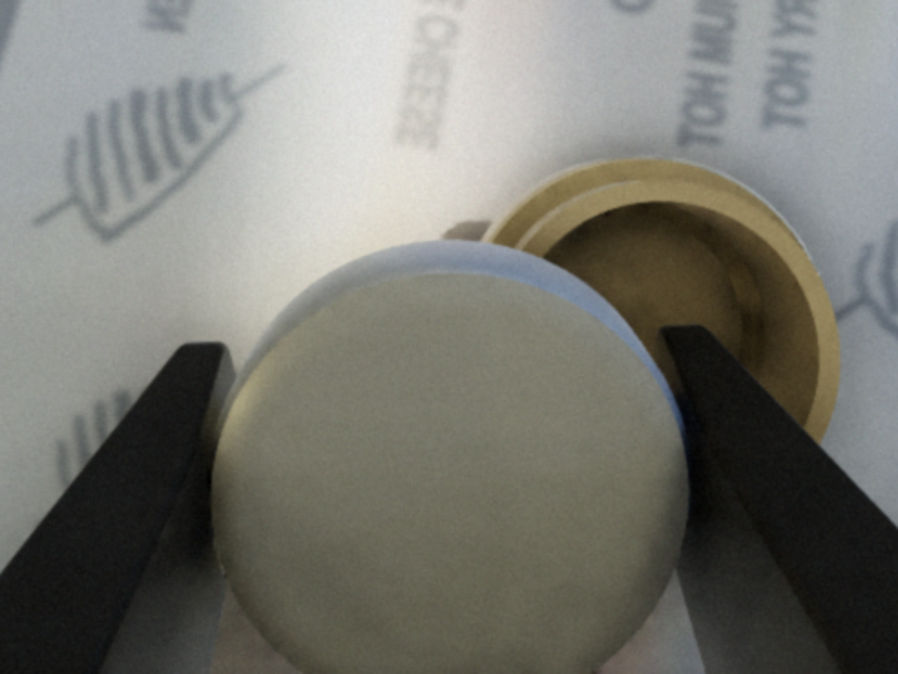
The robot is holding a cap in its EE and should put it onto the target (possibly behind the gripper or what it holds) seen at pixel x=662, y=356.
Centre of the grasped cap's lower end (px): (447, 454)
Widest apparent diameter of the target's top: 360 px
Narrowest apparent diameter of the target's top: 351 px
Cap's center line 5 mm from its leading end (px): (449, 484)
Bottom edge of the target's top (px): (664, 537)
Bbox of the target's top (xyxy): [486, 180, 839, 536]
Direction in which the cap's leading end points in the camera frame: [-0.02, -0.15, 0.99]
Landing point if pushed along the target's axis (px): (447, 435)
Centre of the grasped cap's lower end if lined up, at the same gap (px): (678, 369)
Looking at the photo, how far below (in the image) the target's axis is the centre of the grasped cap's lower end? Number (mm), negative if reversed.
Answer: 7.5
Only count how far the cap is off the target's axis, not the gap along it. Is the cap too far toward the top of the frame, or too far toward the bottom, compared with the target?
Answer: Too far toward the bottom
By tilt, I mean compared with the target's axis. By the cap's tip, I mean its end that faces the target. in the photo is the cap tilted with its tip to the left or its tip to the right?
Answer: left
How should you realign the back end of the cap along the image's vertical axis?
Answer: Tilt it up
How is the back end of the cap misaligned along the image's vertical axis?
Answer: Tilted down
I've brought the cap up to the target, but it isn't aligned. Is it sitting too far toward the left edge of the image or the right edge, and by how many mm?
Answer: The left edge, 20.5 mm
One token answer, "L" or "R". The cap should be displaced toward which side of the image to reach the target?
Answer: R
